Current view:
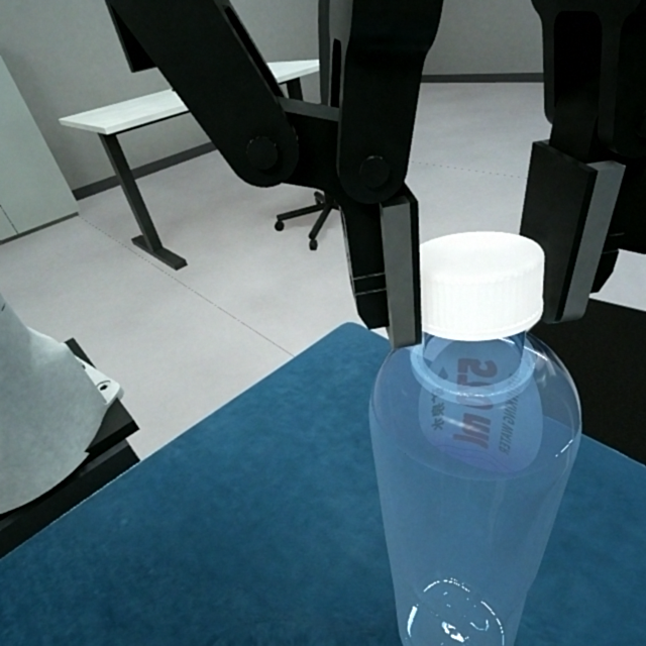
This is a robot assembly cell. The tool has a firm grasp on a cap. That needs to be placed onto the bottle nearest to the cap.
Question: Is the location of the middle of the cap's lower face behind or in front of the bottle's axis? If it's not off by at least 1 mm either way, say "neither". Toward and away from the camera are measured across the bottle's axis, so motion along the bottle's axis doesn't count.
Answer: behind
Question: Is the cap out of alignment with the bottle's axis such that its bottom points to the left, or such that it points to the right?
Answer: right
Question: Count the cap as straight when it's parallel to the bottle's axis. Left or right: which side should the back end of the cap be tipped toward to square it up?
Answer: Right
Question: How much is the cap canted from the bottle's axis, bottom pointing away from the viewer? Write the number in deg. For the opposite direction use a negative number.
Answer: -8
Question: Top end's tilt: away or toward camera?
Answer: away
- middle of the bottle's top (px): (470, 351)
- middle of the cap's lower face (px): (471, 307)
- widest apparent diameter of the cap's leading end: 136 px
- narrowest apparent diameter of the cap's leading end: 60 px
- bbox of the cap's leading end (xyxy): [407, 281, 542, 341]
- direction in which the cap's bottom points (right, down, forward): [0.17, 0.87, 0.46]
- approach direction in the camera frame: [0.15, 0.79, 0.60]
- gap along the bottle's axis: 12.8 mm
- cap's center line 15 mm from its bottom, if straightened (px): (475, 255)
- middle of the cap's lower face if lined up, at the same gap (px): (473, 312)
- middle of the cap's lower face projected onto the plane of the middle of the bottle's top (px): (468, 346)
